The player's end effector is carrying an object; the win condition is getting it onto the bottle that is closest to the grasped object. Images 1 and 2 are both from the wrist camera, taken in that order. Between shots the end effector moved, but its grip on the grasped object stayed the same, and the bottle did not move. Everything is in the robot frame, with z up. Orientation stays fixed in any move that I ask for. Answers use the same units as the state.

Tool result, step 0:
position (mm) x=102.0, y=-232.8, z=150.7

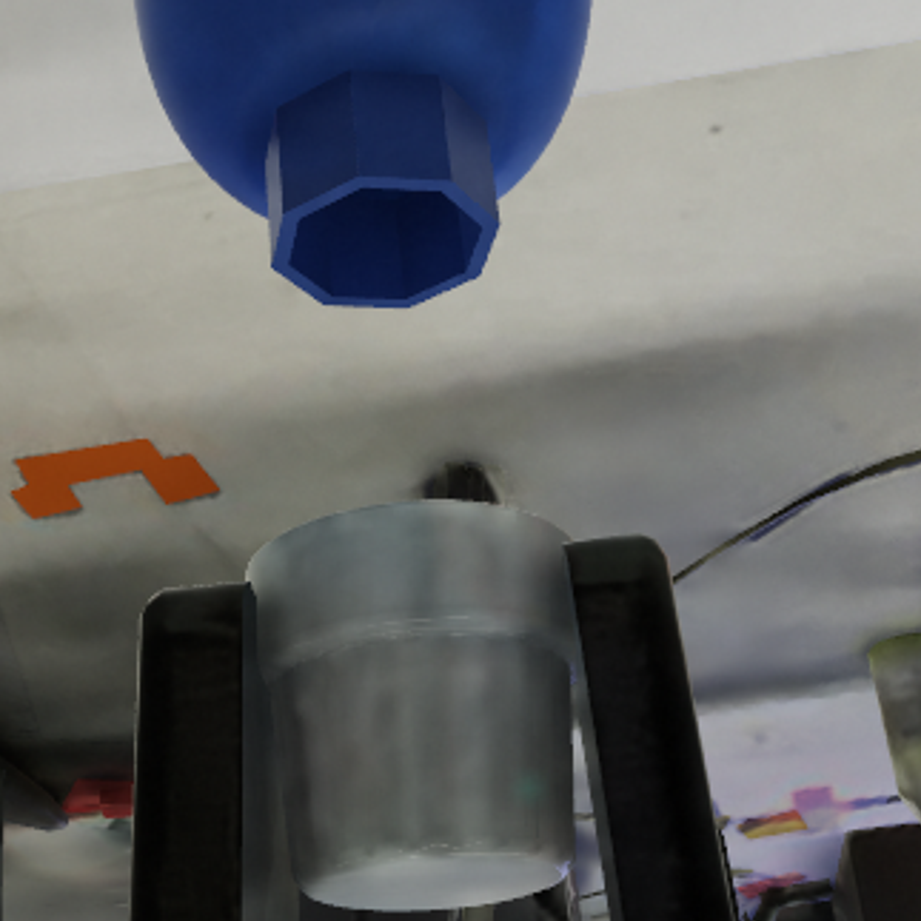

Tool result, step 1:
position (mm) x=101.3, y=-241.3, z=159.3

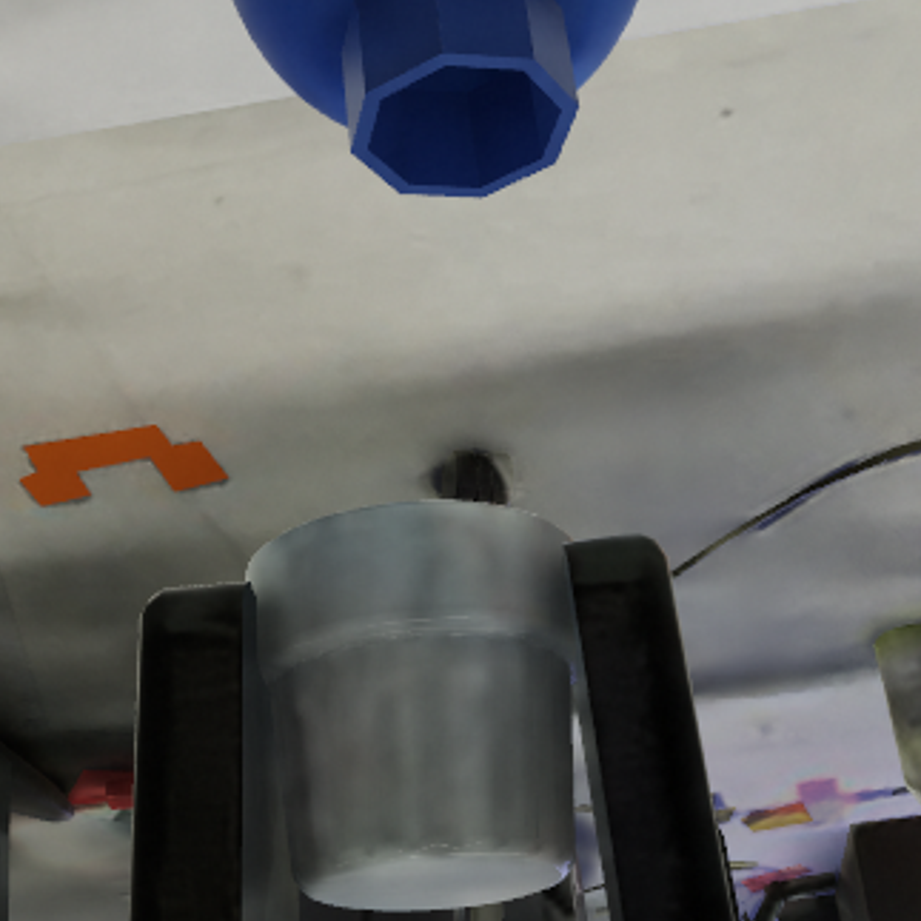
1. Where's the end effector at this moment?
x=101.3, y=-241.3, z=159.3
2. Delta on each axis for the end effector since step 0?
x=-0.7, y=-8.5, z=8.6
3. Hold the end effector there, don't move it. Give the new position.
x=101.3, y=-241.3, z=159.3
